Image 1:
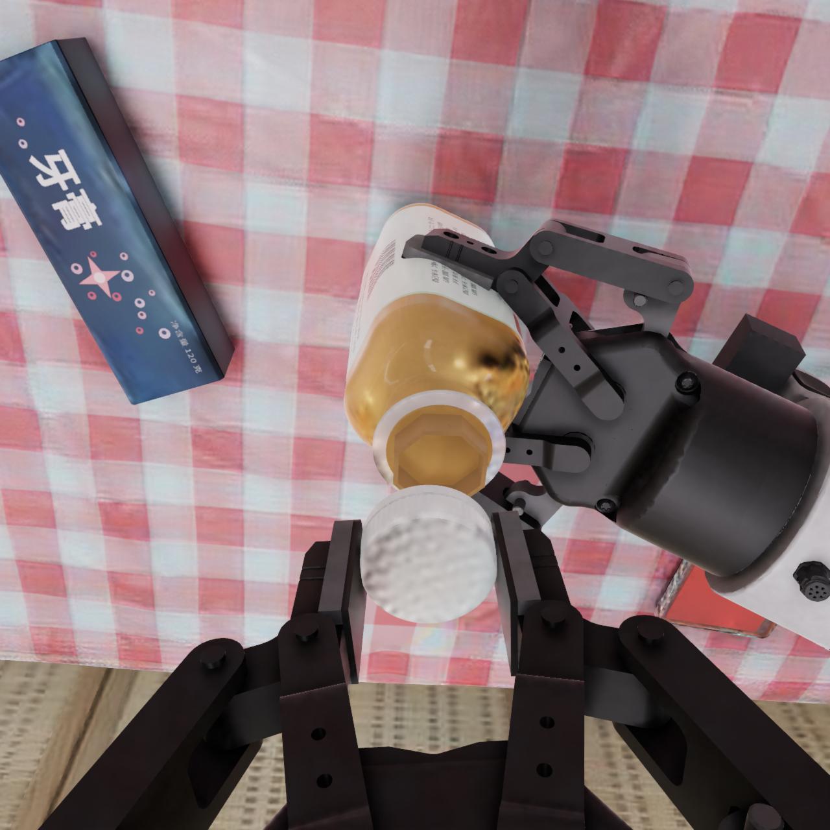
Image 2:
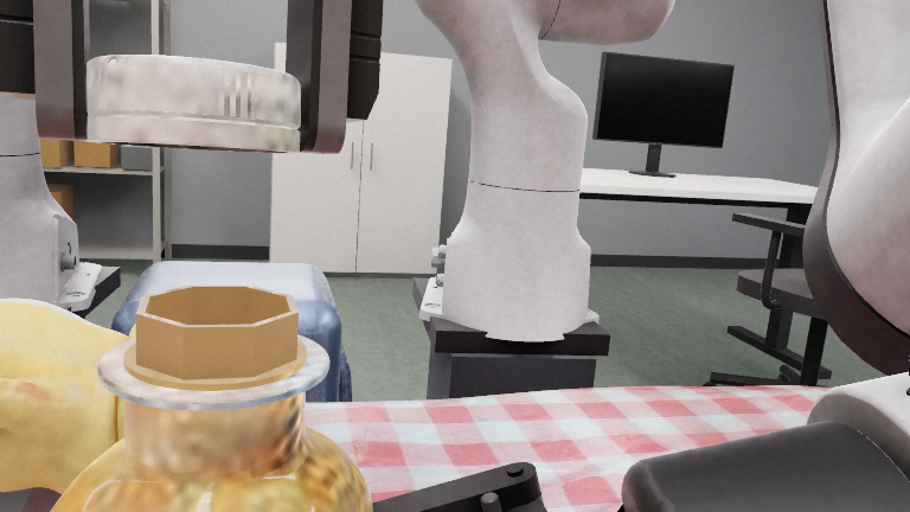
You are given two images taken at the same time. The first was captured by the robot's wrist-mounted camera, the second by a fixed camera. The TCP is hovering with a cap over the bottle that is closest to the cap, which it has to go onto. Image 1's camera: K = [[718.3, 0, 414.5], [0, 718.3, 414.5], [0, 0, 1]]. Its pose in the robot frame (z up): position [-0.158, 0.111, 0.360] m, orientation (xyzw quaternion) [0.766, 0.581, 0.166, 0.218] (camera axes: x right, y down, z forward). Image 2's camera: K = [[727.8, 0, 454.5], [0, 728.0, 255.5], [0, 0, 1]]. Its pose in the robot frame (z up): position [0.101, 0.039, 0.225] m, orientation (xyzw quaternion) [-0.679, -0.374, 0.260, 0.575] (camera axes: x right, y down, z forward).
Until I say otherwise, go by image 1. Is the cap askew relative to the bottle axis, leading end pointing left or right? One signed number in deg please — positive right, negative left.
-1
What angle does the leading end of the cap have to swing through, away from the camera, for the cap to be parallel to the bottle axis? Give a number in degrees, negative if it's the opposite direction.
-6
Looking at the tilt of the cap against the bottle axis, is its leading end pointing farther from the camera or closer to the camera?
farther
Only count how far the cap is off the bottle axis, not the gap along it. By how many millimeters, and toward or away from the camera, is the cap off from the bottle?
1.8 mm away from the camera.
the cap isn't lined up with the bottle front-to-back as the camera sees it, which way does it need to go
forward, toward the camera
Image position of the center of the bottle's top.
[440, 470]
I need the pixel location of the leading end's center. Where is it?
[427, 540]
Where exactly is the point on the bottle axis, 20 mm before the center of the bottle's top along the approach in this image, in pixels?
[442, 513]
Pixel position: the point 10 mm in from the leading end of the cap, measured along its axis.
[428, 564]
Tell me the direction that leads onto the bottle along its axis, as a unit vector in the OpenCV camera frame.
[0.00, -0.53, 0.85]
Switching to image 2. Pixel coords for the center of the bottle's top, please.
[219, 303]
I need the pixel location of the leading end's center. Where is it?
[196, 147]
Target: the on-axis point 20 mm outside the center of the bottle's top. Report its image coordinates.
[220, 198]
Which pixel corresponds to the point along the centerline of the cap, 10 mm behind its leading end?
[197, 90]
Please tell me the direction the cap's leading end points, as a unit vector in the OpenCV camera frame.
[-0.05, 0.99, 0.11]
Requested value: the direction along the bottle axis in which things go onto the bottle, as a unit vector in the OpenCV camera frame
[-0.08, 0.98, 0.20]
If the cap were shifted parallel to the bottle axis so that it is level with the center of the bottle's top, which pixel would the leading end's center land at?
[196, 306]
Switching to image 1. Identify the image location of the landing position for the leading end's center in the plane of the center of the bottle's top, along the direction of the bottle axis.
[426, 475]
